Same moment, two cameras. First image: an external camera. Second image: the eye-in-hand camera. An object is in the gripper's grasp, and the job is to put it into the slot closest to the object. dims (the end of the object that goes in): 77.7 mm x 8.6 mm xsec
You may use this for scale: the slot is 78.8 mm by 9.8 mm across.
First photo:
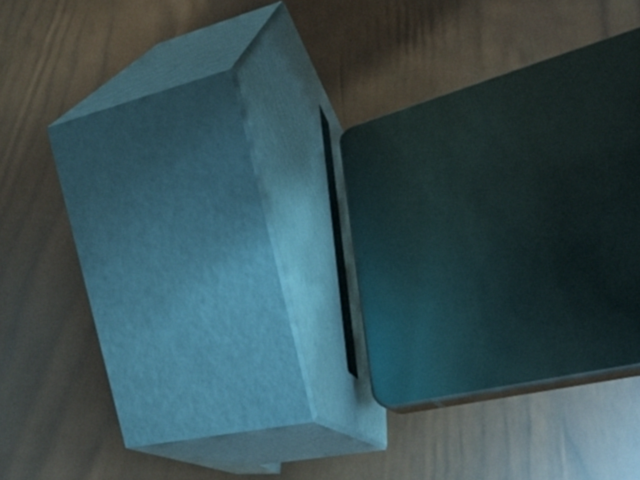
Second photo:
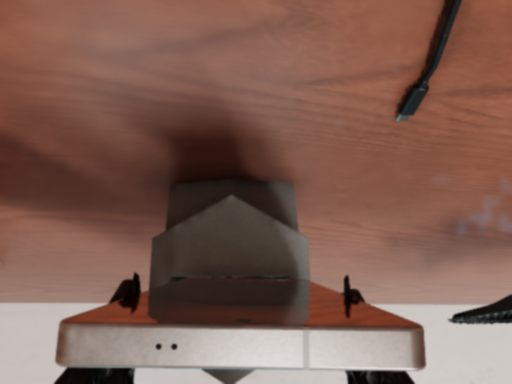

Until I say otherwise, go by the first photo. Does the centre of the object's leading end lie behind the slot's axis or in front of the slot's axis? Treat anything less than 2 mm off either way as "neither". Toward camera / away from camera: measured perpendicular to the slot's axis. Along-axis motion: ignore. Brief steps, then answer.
Leading end at [357, 257], slot at [336, 227]
Gap along the axis ≈ 4.7 mm
Pushed straight in, it lands at [340, 261]
Its miss has a component of 4.1 px toward the viewer
Scale that way ≈ 0.79 px/mm
Offset = 4.1 / 0.79 = 5.2 mm
Final answer: In front

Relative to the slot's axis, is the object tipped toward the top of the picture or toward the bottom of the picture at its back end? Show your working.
Leading end at [357, 257]
50 mm back along its center line: [565, 203]
If it were straight, that would be at [565, 213]
The difference has a component of 10.5 px toward the top of the picture
At about 4.37 px/mm, that's 10.5 / 4.37 = 2.4 mm
Its back end leans asin(2.4 / 50) = 3° that way, so its leading end points toward the bottom of the picture
Final answer: Up

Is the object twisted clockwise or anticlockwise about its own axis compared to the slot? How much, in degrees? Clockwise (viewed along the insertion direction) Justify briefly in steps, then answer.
Across its leading end, its midline runs from [342, 142] to [377, 408]
Matched to the slot, that would run from [341, 140] to [378, 408]
So it's rolled about 1° clockwise
Final answer: 1 degree clockwise

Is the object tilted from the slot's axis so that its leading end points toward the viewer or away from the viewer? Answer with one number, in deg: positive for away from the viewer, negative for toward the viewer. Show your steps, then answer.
If it were straight, the object would be seen about 80° from end-on
It's seen about 76° from end-on
Its back end leans 80 - 76 = 4° toward the viewer, so its leading end points away from the viewer
Final answer: 4

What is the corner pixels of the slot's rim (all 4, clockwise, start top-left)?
[318, 102], [328, 122], [358, 380], [347, 371]

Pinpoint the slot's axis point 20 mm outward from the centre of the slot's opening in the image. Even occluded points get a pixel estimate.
[411, 210]

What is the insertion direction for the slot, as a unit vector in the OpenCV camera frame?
[-0.95, 0.21, 0.24]

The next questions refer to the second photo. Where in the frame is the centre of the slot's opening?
[230, 284]

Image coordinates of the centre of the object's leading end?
[245, 284]

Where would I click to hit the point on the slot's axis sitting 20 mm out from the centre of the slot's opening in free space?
[229, 283]

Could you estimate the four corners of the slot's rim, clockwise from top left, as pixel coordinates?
[170, 277], [289, 276], [290, 291], [169, 292]

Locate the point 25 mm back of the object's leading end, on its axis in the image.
[245, 288]

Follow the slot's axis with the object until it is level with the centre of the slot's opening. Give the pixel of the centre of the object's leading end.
[245, 284]

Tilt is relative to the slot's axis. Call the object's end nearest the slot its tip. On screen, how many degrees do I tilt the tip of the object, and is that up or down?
5°, down

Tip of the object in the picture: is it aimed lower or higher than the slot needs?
higher
